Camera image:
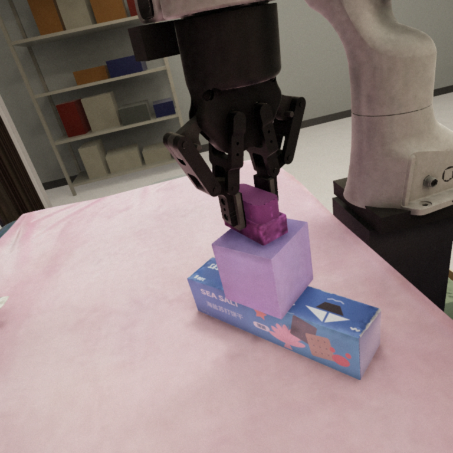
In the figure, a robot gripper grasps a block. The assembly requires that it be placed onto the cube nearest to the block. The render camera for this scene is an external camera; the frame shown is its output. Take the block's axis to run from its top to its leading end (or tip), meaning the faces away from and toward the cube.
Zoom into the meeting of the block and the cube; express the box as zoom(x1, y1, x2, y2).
zoom(170, 130, 350, 310)
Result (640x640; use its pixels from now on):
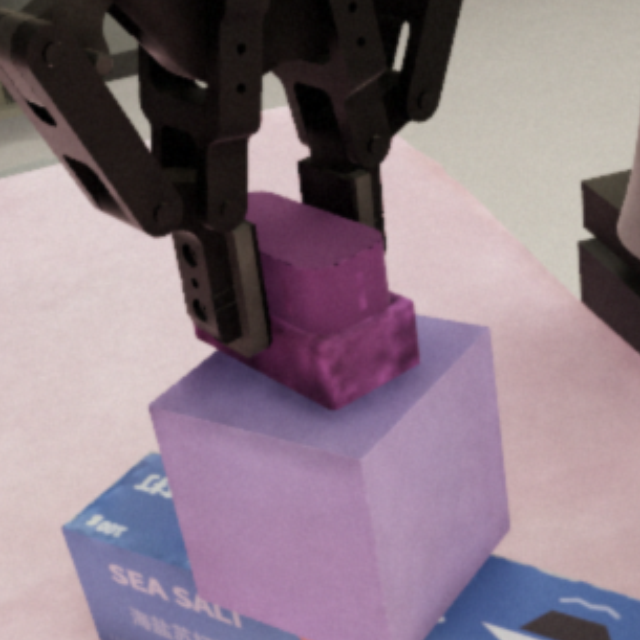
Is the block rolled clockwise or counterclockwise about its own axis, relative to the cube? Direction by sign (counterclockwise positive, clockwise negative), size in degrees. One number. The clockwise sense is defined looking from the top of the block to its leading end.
-17
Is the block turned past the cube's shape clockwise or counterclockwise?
clockwise
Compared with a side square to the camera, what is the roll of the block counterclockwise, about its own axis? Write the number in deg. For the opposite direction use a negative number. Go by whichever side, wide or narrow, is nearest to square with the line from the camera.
35
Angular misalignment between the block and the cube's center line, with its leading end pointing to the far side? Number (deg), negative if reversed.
1
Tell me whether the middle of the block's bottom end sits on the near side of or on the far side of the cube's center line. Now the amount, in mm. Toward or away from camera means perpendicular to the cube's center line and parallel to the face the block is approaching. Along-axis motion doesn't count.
Far side, 5.2 mm
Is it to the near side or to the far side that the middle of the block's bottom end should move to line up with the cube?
Near side
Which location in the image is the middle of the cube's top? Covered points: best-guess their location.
[320, 364]
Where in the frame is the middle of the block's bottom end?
[302, 349]
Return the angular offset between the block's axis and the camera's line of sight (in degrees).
60°
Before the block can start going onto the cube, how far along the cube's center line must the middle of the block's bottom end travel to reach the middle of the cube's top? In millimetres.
2.8 mm
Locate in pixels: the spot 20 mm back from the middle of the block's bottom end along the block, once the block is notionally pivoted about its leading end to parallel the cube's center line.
[291, 284]
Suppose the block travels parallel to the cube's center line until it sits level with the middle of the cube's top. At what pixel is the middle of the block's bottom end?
[304, 357]
